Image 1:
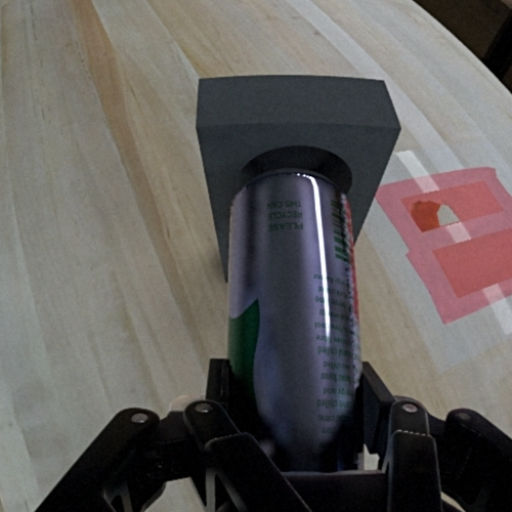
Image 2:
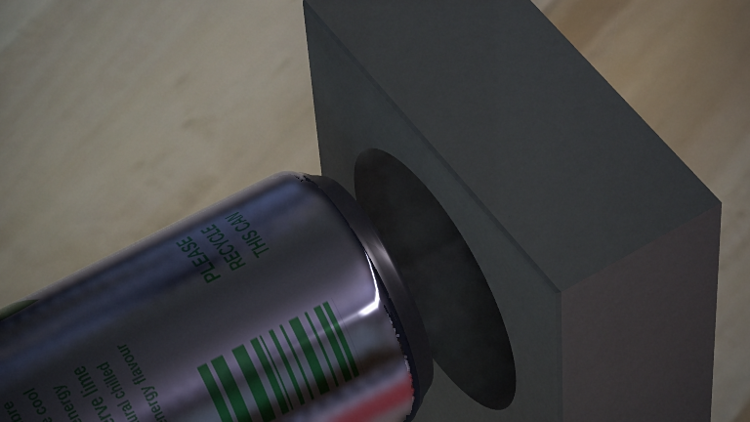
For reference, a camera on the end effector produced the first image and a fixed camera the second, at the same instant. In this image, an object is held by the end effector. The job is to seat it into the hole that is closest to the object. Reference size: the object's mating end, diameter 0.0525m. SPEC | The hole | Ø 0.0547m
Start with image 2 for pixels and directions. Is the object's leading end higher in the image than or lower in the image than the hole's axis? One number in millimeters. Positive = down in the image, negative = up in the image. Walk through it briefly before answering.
Leading end at (374, 282), hole at (433, 279)
Gap along the axis ≈ 10.5 mm
Pushed straight in, it lands at (421, 256)
Its miss has a component of 26.0 px up in the image
Scale that way ≈ 5.39 px/mm
Offset = 26.0 / 5.39 = 4.8 mm
Answer: -4.8

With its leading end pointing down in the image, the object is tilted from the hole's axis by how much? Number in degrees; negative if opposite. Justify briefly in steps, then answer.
Leading end at (374, 282)
50 mm back along its center line: (134, 403)
If it were straight, that would be at (140, 409)
The difference has a component of 7.8 px up in the image
At about 5.56 px/mm, that's 7.8 / 5.56 = 1.4 mm
Its back end leans asin(1.4 / 50) = 2° that way, so its leading end points down in the image
Answer: 2

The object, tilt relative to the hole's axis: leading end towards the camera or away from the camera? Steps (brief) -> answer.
If it were straight, the object would be seen about 73° from end-on
It's seen about 75° from end-on
Its back end leans 75 - 73 = 2° away from the camera, so its leading end points towards the camera
Answer: Towards
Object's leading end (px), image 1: (289, 197)
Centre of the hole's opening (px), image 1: (294, 184)
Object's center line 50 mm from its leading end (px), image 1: (292, 298)
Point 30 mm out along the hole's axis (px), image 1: (300, 237)
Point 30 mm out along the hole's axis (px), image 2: (296, 354)
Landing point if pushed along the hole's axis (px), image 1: (287, 180)

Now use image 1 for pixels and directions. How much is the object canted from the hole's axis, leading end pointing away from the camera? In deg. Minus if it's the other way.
-1
